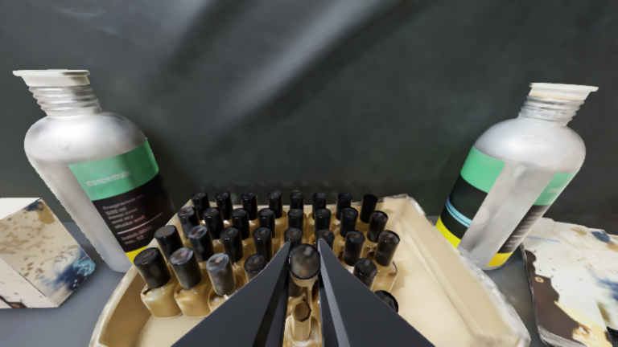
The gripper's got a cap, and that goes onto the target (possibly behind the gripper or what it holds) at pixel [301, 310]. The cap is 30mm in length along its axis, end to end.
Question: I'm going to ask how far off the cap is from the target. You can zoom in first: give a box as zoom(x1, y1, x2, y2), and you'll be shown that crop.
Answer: zoom(220, 170, 380, 330)
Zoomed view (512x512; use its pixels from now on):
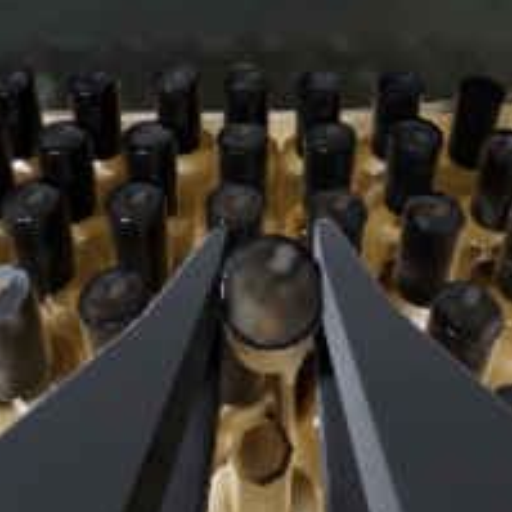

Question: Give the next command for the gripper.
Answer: Swing the cap's top 24.9° further from the camera, pivoting on its lower end. Move the cap 1 mm to the left and 10 mm nearer to the camera. Then slide it straight on.

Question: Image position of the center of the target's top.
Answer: (261, 450)

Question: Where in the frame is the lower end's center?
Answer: (270, 323)

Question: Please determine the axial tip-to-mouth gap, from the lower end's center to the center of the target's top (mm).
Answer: 23 mm

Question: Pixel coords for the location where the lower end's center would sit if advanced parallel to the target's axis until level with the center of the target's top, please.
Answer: (269, 394)
